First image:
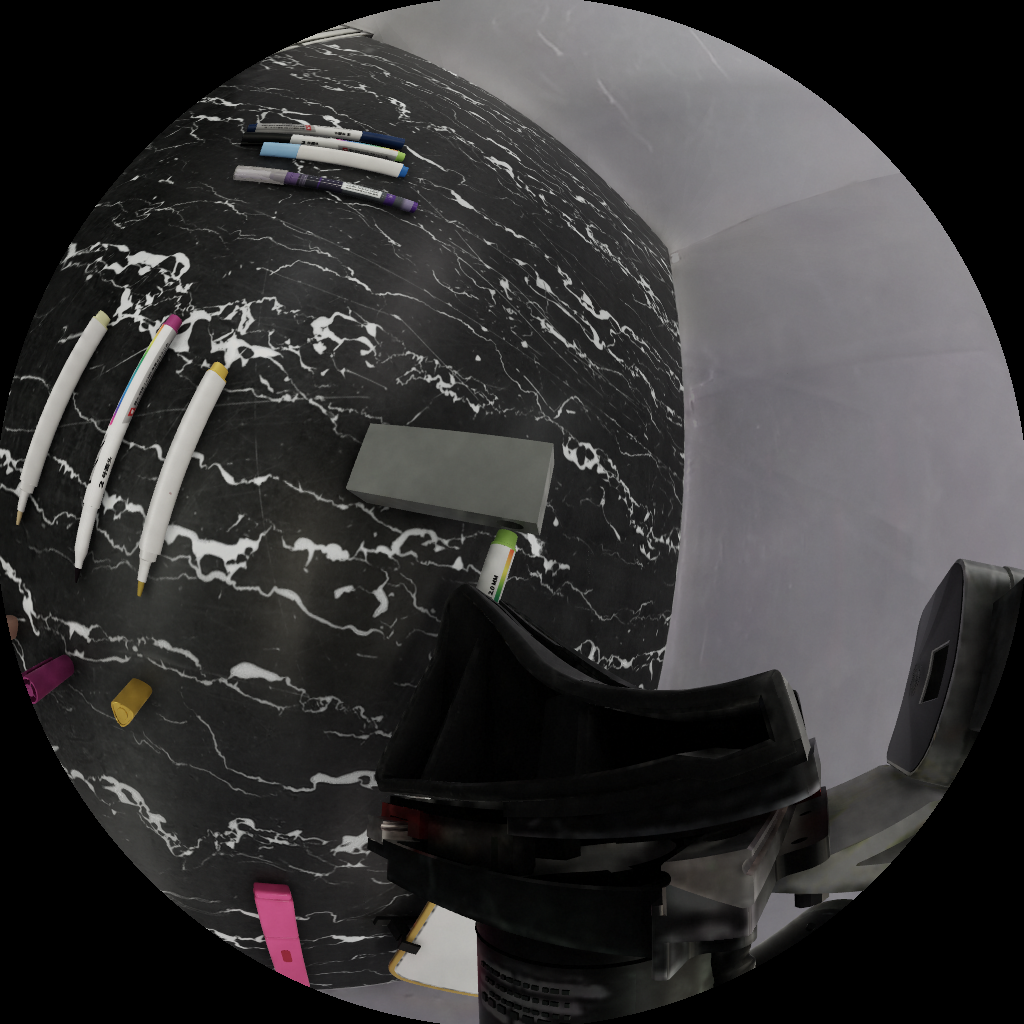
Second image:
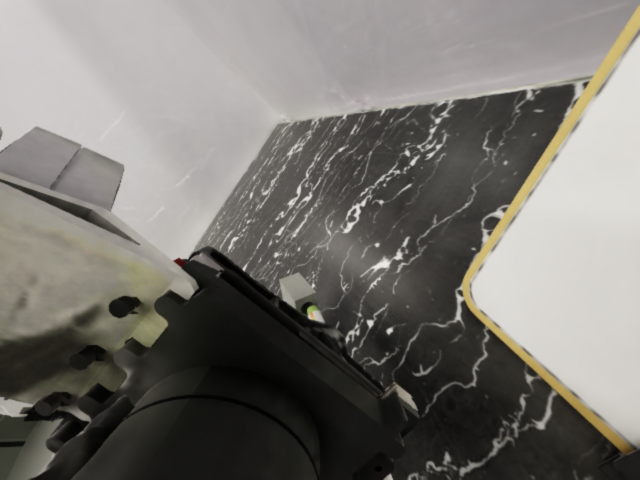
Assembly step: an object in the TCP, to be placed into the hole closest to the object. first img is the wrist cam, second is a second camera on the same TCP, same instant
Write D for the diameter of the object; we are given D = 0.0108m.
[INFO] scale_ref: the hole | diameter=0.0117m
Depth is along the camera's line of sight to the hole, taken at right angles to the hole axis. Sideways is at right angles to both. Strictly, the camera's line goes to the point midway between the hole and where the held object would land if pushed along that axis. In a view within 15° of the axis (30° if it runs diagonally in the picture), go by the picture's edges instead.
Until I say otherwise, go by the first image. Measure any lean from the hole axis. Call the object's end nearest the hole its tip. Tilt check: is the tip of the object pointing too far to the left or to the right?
right
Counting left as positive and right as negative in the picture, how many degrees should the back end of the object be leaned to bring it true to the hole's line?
-5°
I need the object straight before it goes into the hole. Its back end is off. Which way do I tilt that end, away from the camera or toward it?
Away from the camera.
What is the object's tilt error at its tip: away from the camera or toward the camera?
The tip is off by 10° away from the camera.
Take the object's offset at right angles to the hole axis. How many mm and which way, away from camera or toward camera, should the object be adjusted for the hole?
3 mm toward the camera.
